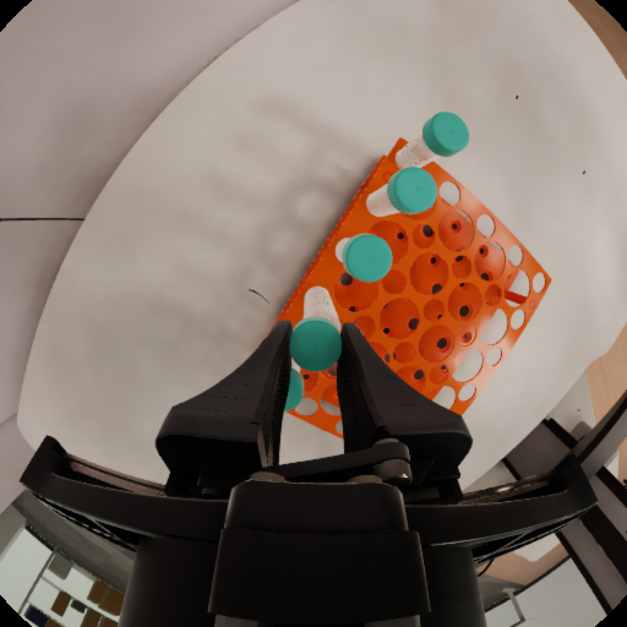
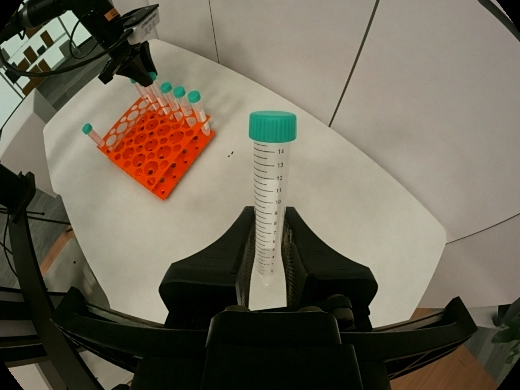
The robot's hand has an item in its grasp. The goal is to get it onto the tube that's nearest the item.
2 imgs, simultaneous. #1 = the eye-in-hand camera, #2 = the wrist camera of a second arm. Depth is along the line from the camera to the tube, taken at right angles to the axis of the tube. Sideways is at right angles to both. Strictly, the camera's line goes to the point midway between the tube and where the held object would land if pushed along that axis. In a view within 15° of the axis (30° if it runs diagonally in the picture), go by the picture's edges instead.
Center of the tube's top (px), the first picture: [322, 329]
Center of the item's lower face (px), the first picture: [315, 341]
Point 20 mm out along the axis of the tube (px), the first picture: [324, 345]
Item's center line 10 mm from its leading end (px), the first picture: [315, 346]
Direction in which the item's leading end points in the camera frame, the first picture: [0.00, -0.08, 1.00]
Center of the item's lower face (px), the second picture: [151, 78]
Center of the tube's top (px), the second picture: [153, 82]
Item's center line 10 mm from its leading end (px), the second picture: [150, 74]
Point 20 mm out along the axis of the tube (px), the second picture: [149, 74]
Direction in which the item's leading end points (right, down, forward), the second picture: [-0.16, 0.38, 0.91]
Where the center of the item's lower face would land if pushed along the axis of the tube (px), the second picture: [152, 81]
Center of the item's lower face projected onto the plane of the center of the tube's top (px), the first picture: [314, 335]
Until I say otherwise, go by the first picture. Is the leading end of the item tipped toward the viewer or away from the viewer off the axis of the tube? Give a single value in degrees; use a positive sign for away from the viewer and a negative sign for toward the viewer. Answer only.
10
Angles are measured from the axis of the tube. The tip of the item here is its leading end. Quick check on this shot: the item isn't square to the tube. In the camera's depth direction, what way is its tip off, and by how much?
Away from the camera, 10°
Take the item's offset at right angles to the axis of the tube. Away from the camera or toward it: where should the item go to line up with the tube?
Toward it
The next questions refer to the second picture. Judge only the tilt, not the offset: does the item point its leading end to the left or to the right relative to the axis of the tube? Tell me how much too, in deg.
9 deg left
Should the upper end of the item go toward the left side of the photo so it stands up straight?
Yes
